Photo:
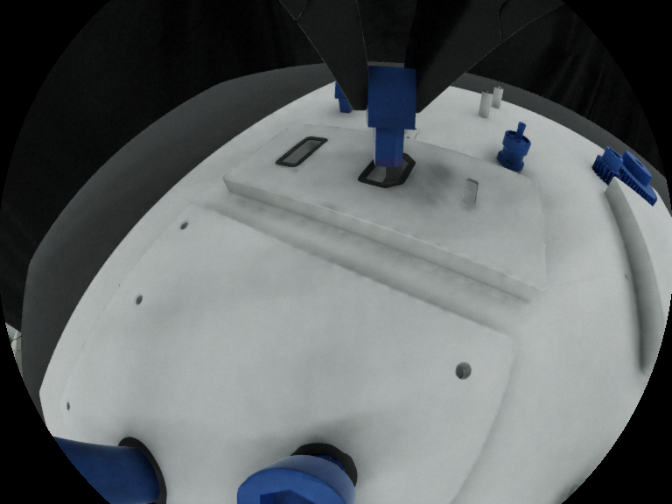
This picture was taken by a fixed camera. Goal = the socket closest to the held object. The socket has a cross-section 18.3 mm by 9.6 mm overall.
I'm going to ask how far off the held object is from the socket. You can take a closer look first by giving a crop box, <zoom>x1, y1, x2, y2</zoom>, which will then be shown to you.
<zoom>310, 30, 520, 240</zoom>
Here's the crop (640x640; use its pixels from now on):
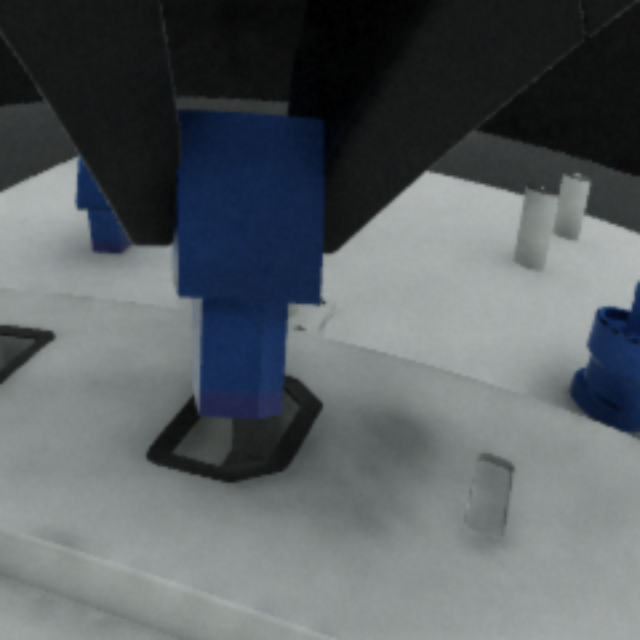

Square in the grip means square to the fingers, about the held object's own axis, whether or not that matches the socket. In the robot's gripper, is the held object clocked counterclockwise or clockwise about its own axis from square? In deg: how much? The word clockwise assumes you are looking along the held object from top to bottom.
Clockwise, 2.0°

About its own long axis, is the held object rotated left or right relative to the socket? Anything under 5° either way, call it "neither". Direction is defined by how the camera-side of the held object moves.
Right

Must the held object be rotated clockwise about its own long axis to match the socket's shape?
Yes

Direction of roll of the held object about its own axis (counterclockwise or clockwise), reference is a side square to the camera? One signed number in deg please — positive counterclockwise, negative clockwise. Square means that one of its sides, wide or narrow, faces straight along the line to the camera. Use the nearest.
6.1

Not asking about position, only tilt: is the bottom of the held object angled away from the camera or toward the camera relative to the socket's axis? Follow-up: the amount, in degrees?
Toward, 18.6°

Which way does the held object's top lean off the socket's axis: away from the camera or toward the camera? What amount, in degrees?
Away, 18.6°

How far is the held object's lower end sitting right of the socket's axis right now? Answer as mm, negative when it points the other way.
-1

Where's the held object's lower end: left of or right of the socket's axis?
Left

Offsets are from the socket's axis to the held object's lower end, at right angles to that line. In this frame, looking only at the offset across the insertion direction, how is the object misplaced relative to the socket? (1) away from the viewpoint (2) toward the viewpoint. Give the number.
2
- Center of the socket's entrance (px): (244, 418)
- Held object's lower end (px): (233, 396)
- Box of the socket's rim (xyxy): [175, 373, 300, 465]
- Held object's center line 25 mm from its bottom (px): (237, 151)
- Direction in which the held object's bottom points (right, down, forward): [0.04, 0.81, 0.59]
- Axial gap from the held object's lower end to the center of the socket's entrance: 5 mm
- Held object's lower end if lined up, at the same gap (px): (245, 377)
